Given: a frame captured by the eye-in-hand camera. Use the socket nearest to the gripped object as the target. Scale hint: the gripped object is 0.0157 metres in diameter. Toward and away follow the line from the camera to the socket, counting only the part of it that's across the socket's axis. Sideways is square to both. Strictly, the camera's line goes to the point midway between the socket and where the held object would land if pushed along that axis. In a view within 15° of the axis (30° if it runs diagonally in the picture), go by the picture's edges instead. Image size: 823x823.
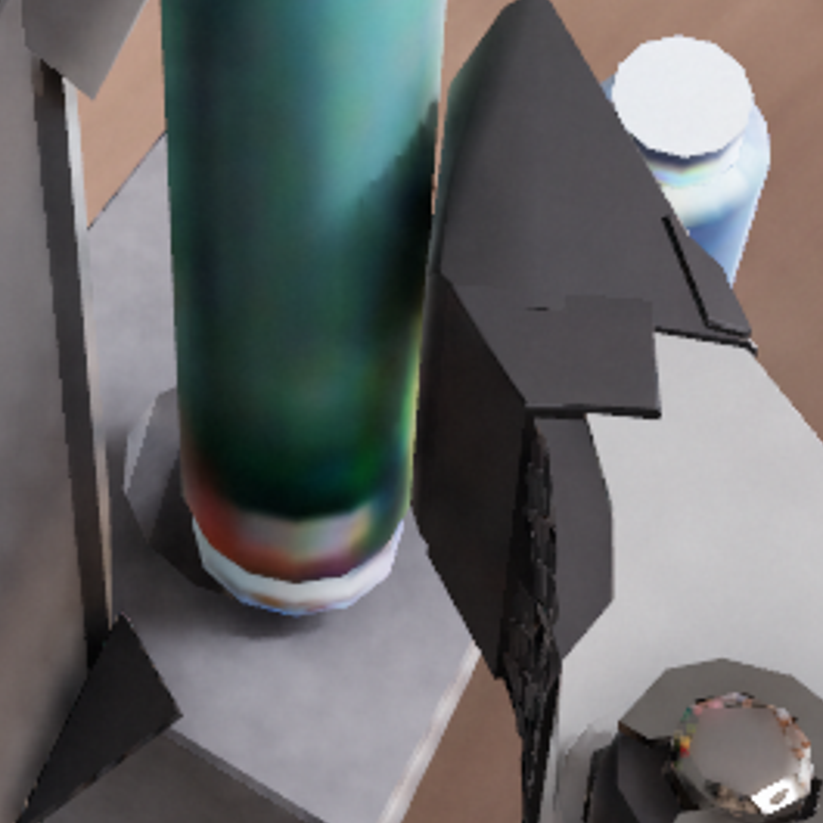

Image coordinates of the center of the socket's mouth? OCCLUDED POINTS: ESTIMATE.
(258, 483)
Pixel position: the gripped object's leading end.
(297, 527)
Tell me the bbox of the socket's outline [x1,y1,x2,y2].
[124, 369, 390, 605]
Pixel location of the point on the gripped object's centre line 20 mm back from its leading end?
(298, 334)
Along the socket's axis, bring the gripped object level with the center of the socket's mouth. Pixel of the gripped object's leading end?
(287, 551)
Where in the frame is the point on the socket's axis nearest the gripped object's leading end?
(268, 459)
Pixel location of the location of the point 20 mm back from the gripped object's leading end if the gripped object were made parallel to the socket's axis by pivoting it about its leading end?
(366, 361)
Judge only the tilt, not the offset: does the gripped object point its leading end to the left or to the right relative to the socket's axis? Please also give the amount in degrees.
13 degrees right
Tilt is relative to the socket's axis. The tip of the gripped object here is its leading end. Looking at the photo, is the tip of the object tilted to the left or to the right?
To the right.
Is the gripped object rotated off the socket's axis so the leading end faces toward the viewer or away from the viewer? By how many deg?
1 degree toward
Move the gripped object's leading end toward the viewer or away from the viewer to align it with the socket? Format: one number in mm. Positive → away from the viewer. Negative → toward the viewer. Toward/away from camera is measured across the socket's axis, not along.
4.3
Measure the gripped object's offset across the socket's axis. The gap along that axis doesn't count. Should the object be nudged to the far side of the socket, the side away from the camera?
Yes
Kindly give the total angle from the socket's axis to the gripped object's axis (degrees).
13
